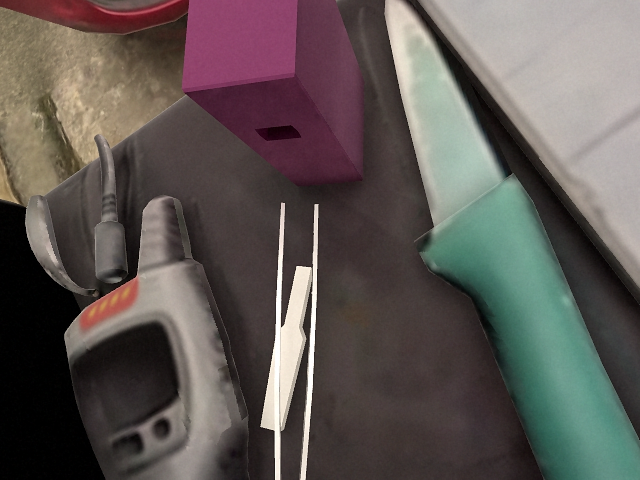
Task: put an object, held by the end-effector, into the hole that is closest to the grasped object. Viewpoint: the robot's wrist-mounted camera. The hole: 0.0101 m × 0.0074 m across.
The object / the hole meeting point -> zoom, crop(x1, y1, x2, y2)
crop(190, 100, 460, 370)
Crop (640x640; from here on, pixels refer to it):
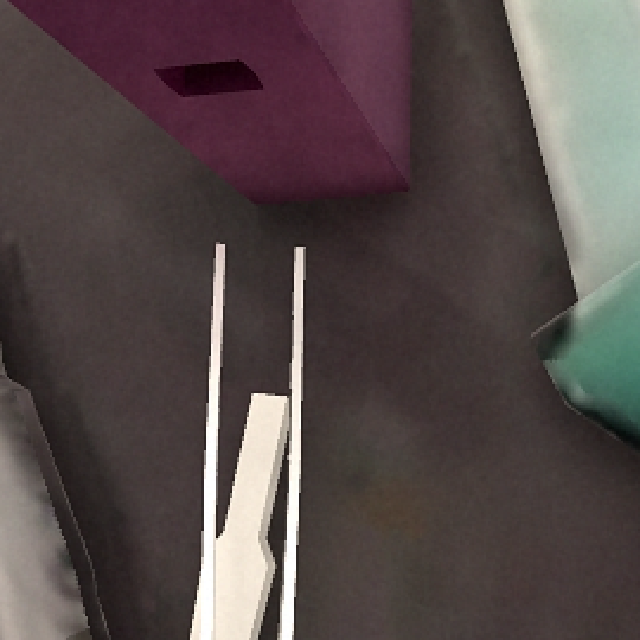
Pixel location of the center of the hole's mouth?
(210, 79)
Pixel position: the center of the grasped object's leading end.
(260, 247)
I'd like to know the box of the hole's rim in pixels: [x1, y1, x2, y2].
[149, 59, 267, 97]
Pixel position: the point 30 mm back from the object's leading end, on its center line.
(250, 545)
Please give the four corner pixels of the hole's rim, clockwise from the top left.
(149, 69), (243, 59), (267, 88), (179, 97)
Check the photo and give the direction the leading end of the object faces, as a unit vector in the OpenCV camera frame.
[0.01, -0.92, 0.38]
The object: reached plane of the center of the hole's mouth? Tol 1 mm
No
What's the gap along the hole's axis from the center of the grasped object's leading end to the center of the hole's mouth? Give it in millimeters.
17.6 mm
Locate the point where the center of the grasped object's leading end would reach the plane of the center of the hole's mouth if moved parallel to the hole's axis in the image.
(266, 83)
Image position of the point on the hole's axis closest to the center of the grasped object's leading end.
(202, 244)
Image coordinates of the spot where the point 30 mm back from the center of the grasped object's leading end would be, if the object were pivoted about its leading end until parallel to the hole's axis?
(249, 549)
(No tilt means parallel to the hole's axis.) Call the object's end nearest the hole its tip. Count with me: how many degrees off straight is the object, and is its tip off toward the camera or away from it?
14 degrees, away from the camera.
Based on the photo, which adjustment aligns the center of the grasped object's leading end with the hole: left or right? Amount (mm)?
Left, 5.8 mm
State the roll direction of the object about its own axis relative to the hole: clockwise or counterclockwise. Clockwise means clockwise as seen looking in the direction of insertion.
Clockwise
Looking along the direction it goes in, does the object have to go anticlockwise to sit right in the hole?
Yes
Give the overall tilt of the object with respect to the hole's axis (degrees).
14 deg
